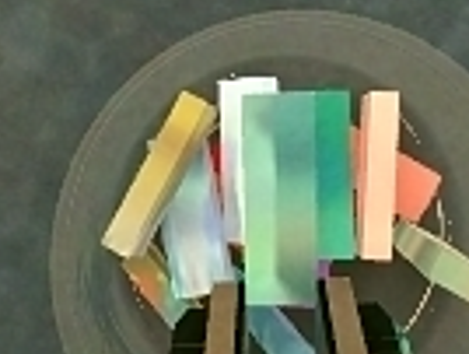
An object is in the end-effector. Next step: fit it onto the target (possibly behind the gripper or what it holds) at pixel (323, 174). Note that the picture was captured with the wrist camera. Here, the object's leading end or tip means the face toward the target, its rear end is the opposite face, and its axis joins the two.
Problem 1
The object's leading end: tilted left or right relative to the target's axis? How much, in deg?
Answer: Unclear from this view: somewhere between 20° left and 8° right. I'd look again from closer, or from another side.

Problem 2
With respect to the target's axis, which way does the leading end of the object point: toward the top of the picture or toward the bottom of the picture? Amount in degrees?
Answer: Can't tell exactly from this view: probably between 15° up and 13° down. I'd look again from closer, or from another side.

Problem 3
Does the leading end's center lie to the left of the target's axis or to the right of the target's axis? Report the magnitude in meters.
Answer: 0.0125 m left

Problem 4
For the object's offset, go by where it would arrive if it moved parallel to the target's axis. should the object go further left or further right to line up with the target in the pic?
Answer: further right

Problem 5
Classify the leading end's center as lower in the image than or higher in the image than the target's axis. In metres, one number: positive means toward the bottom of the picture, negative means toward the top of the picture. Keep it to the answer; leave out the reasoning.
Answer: 0.0035

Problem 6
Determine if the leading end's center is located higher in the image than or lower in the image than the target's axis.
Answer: Lower

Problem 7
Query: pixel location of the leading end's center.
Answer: (278, 194)

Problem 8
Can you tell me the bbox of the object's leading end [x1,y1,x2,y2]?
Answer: [242, 92, 315, 297]

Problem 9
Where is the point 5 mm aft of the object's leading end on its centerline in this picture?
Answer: (280, 197)

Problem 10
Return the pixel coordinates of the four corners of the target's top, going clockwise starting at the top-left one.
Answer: (291, 90), (350, 89), (356, 259), (296, 261)

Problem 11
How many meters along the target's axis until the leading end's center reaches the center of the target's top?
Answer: Hard to tell when looking along the axis: roughly 0.0270 to 0.0480 m. A side view would settle it.

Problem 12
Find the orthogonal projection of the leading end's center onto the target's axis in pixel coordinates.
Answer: (338, 177)

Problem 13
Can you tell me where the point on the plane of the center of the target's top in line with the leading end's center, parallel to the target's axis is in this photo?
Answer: (273, 188)
